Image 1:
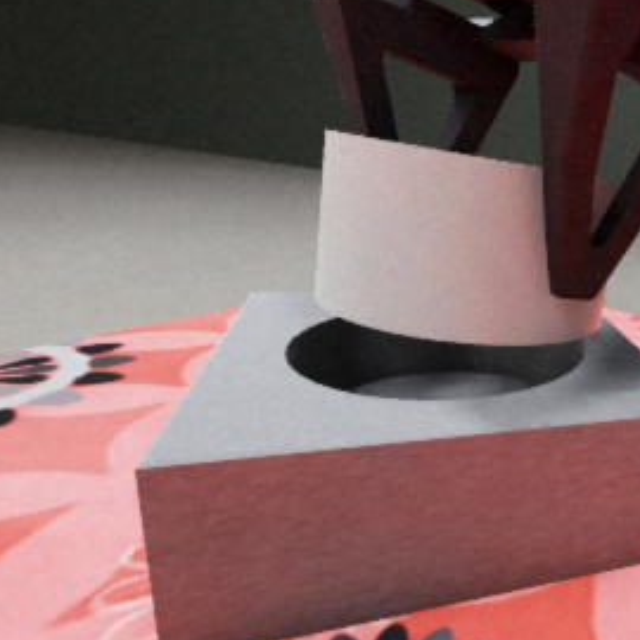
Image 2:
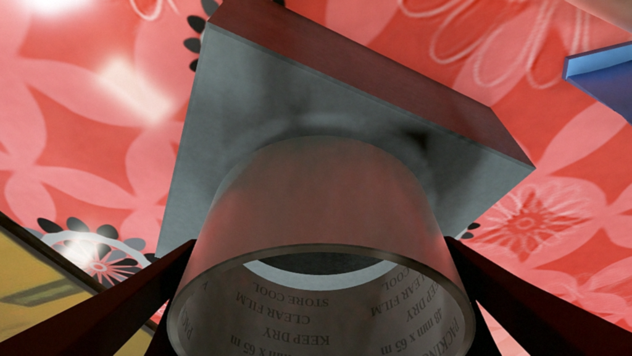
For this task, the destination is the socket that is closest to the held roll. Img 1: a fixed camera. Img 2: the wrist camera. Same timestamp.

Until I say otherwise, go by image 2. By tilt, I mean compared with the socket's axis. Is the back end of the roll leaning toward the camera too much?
Yes
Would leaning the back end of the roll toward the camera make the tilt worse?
Yes
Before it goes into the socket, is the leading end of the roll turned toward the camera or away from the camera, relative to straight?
away
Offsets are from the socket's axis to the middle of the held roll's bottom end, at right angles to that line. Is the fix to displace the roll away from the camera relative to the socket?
Yes
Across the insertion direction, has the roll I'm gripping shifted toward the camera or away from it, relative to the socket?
It has shifted toward the camera.
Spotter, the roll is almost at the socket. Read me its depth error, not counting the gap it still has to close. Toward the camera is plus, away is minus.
+7.0 mm
